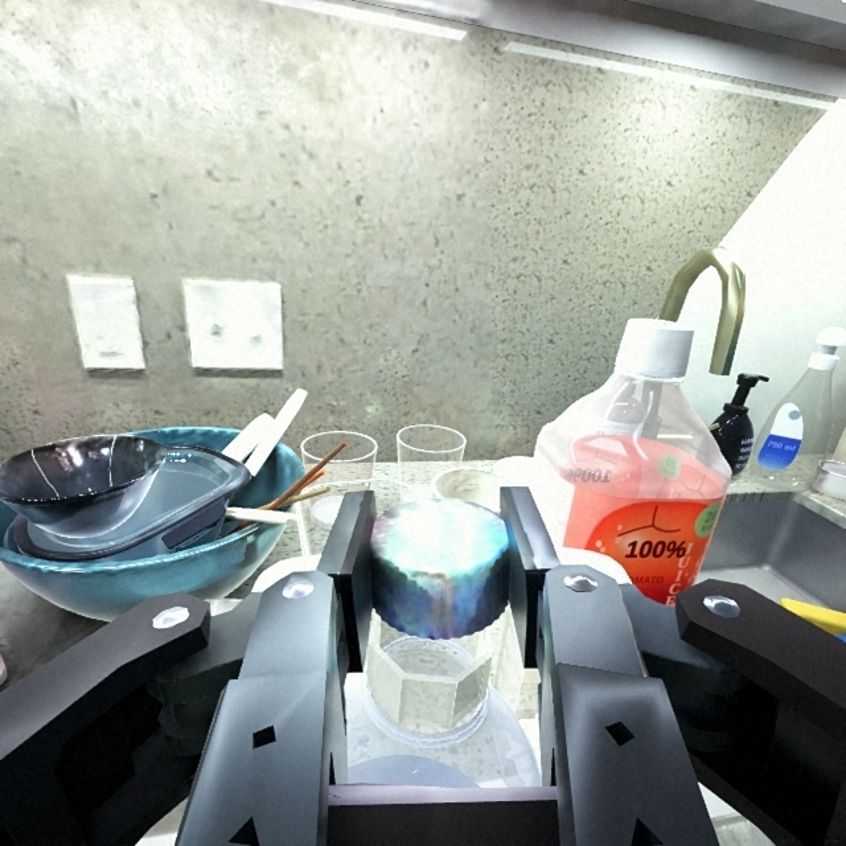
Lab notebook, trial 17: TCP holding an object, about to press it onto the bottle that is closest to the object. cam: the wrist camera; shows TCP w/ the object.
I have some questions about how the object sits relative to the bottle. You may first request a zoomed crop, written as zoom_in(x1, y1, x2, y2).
zoom_in(320, 520, 570, 770)
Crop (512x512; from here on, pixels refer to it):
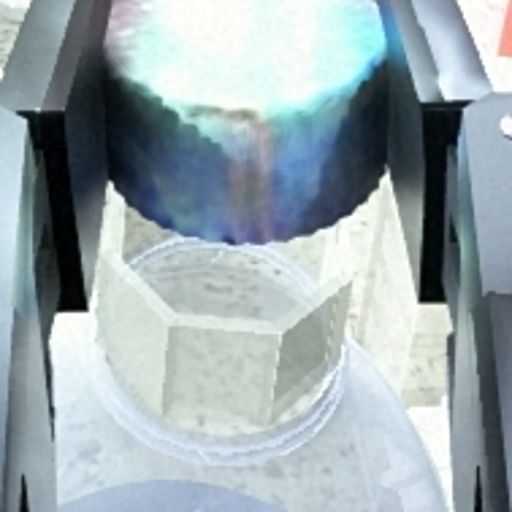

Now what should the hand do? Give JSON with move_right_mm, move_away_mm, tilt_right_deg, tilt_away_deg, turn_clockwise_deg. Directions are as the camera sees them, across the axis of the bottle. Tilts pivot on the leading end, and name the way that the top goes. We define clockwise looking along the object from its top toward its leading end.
{"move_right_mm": -0.7, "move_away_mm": -10.2, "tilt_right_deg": 6, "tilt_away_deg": -1, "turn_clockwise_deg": 0}

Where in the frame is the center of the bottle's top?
(228, 225)

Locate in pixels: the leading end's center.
(244, 139)

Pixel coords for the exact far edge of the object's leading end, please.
(254, 57)

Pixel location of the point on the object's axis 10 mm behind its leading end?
(243, 67)

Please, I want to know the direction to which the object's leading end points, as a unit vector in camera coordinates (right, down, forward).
[0.03, 0.95, 0.32]

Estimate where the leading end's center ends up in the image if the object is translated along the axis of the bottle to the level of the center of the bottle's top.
(242, 162)

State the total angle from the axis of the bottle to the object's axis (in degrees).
6
